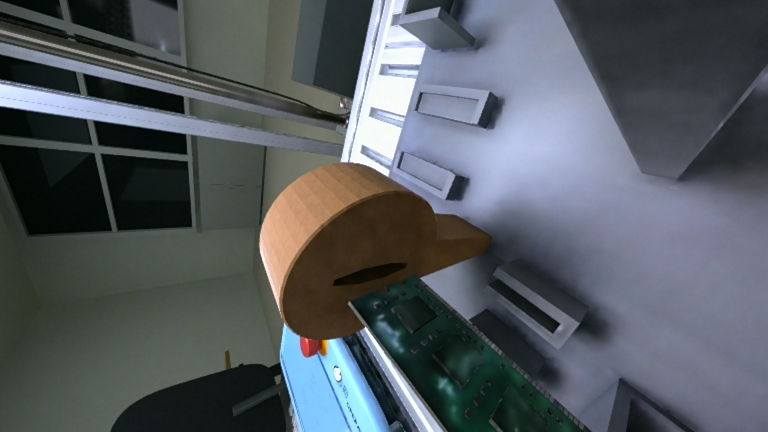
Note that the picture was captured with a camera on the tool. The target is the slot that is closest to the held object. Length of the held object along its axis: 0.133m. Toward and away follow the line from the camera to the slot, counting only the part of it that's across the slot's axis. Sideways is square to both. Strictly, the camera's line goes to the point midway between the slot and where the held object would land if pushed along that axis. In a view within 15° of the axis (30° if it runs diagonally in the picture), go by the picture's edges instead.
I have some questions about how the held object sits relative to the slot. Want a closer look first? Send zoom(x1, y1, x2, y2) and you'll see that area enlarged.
zoom(310, 172, 570, 432)
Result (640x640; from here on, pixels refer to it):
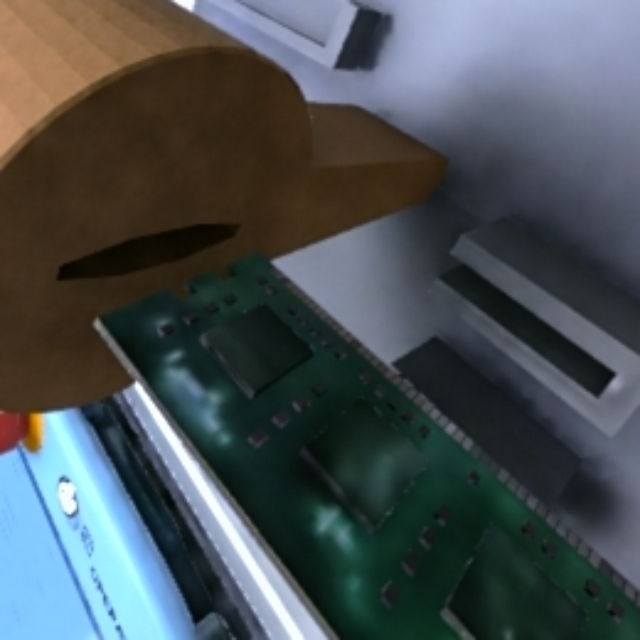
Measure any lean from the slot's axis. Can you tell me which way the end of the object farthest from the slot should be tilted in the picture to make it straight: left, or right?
Left
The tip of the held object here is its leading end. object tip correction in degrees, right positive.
3
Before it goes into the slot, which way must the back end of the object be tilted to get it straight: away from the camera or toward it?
The back end must be tilted 4° toward the camera.
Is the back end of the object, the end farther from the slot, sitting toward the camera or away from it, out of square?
Away from it
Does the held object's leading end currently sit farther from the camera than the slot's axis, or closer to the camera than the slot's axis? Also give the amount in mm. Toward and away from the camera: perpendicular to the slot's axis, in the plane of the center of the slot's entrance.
3 mm closer
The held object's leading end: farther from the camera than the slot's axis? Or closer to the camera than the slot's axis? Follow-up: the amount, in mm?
3 mm closer
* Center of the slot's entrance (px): (159, 249)
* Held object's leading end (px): (187, 282)
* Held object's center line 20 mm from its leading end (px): (305, 406)
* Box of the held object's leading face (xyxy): [94, 250, 258, 324]
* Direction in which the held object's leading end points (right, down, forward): [-0.63, -0.48, 0.61]
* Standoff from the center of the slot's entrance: 9 mm
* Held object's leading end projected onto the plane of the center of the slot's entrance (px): (150, 239)
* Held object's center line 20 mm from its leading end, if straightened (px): (296, 411)
